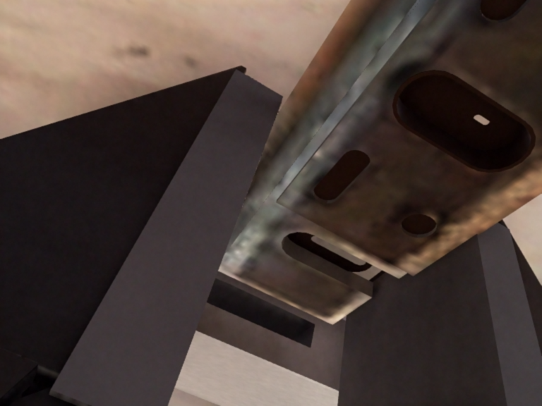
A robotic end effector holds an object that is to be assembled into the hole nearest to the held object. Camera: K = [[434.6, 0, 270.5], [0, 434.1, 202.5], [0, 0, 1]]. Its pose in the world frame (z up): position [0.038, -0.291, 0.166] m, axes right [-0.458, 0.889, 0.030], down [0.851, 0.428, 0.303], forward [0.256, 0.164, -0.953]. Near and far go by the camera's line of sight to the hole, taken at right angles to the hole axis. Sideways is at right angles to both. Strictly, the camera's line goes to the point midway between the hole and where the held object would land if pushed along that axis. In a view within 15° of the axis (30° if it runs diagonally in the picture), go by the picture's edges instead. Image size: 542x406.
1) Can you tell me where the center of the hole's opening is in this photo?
(247, 305)
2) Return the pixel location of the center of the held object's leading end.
(265, 285)
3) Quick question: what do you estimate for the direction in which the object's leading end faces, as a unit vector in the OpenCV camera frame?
[-0.45, 0.56, 0.70]
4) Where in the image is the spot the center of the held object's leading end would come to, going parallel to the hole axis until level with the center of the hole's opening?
(236, 313)
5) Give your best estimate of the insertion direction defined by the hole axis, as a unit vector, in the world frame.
[0.84, -0.02, -0.54]
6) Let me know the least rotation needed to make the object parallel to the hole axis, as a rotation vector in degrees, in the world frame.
[1, 3, 1]
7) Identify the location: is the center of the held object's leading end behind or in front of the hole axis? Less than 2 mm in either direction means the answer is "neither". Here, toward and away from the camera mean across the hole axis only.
in front
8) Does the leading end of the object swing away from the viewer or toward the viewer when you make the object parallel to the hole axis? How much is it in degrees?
away, 3°
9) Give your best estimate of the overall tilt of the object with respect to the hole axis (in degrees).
3°
